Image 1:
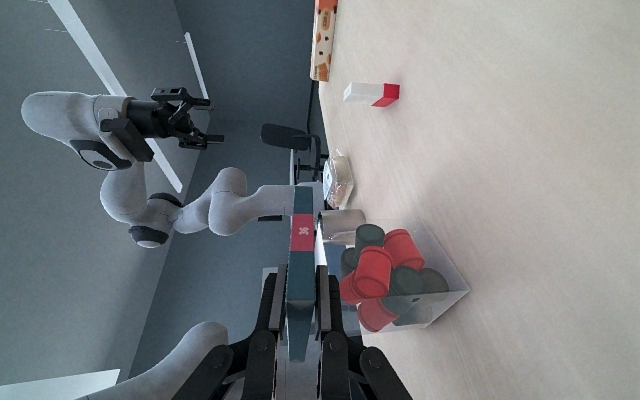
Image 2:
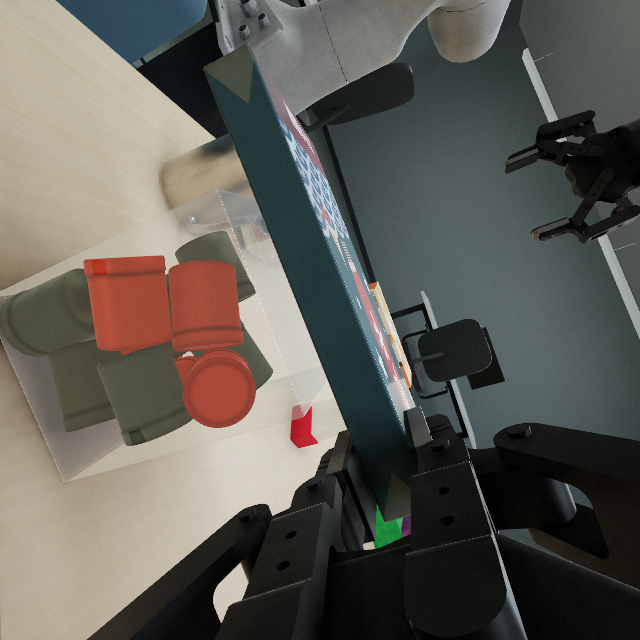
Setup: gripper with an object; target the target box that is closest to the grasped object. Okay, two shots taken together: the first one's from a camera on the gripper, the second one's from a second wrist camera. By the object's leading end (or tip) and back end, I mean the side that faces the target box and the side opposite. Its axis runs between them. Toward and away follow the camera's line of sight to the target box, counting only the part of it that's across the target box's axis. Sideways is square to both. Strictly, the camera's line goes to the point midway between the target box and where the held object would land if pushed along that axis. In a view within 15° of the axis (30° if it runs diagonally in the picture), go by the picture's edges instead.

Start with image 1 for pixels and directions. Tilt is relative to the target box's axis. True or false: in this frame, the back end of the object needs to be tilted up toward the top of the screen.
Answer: False

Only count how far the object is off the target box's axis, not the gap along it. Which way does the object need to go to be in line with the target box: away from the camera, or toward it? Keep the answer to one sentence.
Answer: It needs to go away from the camera.

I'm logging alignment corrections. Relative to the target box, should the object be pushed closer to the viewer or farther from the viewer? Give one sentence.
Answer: It should be pushed farther from the viewer.

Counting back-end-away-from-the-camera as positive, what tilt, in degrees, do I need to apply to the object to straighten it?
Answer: -4 degrees

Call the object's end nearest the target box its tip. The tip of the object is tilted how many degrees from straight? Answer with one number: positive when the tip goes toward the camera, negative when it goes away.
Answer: +4°

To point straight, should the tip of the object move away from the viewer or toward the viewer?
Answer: away
